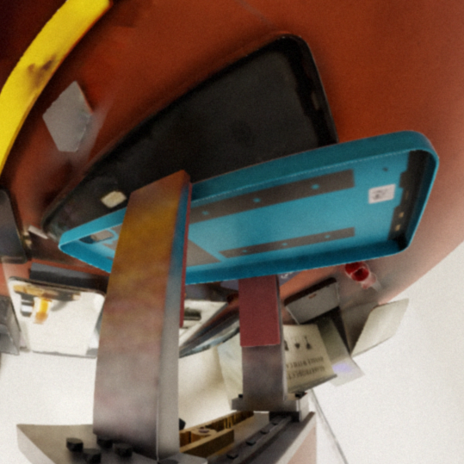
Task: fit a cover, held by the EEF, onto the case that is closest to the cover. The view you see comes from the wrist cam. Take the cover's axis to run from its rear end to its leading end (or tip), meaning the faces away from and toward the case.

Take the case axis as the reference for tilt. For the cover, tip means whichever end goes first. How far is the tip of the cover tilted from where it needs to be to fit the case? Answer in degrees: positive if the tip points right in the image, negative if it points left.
+18°
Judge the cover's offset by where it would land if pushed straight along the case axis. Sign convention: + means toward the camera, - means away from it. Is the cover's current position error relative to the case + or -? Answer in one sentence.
The error is -.
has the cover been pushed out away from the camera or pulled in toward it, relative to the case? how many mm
pushed out away from the camera, 5.9 mm
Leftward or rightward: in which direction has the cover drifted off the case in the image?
Rightward
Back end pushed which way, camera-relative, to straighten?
Toward the camera.
